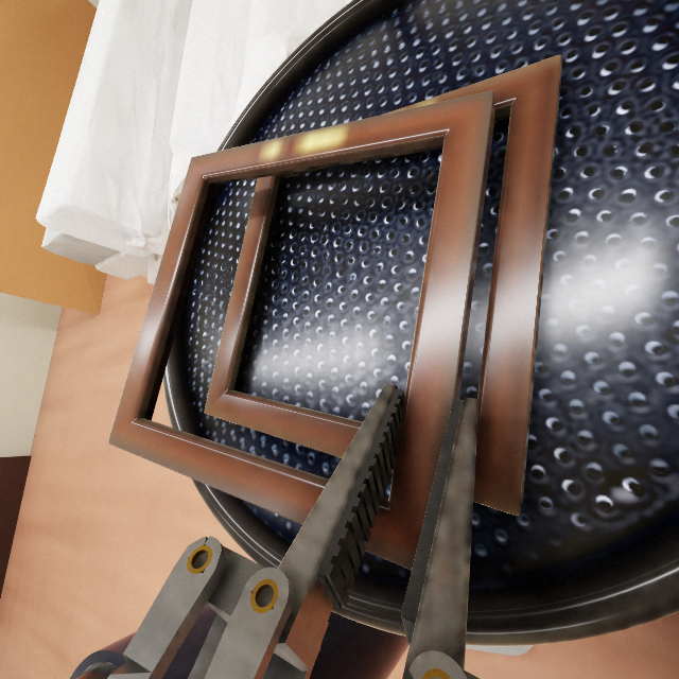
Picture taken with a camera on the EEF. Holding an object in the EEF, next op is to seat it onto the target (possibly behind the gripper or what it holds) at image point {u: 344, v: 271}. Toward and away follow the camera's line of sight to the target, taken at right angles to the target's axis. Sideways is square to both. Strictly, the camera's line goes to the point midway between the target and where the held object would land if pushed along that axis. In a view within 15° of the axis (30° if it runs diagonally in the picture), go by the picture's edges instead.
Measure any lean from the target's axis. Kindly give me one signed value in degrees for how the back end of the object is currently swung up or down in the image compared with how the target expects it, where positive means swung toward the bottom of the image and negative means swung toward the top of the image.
-4°
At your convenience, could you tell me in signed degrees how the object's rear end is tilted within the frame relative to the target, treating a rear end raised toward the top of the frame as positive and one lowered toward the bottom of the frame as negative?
+4°
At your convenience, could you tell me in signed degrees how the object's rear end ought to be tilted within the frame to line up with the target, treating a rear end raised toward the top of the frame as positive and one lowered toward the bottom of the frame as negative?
-4°
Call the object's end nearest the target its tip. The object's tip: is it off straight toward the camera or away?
Away, by 6°.
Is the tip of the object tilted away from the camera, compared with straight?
Yes
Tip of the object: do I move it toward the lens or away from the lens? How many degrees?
Toward the lens, 6°
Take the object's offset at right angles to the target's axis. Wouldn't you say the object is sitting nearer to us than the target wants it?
No
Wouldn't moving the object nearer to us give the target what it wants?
Yes
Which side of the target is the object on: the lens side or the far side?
the far side
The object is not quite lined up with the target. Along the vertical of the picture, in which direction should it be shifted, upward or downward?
Upward
